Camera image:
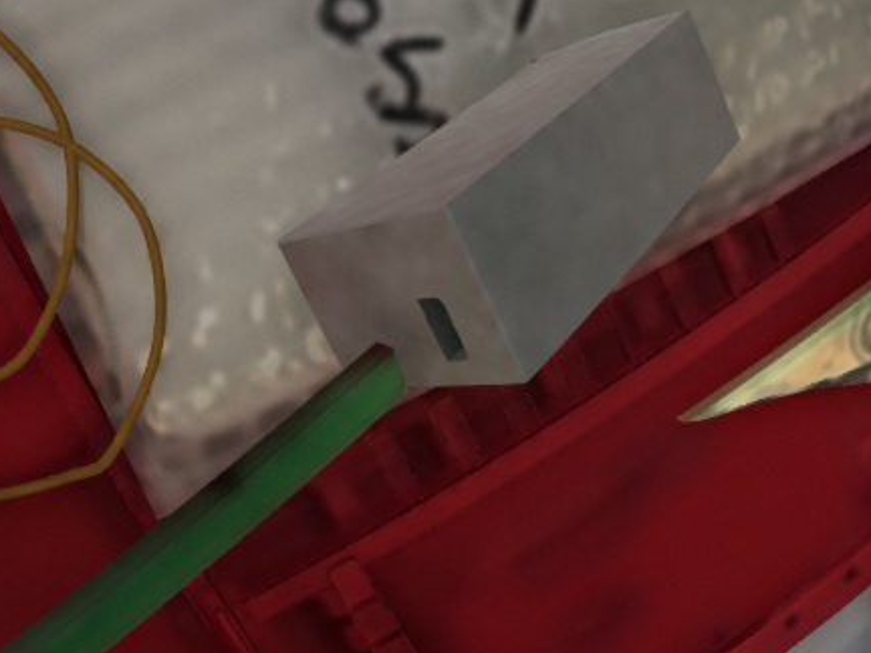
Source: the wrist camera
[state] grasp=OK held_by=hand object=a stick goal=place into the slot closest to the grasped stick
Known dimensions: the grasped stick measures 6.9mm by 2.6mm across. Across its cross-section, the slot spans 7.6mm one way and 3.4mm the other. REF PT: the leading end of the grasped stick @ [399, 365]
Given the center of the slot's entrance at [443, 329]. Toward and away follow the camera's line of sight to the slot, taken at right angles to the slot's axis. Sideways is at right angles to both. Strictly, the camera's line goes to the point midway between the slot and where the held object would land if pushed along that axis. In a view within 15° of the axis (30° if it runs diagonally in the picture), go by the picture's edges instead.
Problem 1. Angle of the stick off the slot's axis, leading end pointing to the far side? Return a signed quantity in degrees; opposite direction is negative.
1
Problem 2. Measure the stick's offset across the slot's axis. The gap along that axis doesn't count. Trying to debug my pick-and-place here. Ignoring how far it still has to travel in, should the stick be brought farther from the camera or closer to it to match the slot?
Closer
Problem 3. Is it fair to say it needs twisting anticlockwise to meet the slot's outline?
Yes
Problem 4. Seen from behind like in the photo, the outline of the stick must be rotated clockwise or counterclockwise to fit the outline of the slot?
counterclockwise
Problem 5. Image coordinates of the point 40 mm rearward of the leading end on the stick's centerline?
[111, 608]
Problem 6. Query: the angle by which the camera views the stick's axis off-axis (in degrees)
53°
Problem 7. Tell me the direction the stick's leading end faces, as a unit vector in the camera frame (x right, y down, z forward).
[0.65, -0.42, 0.63]
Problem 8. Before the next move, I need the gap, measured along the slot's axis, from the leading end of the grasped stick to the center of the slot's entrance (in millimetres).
2.9 mm
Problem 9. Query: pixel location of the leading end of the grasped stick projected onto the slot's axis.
[427, 344]
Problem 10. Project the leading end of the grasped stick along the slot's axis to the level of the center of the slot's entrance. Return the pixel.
[416, 351]
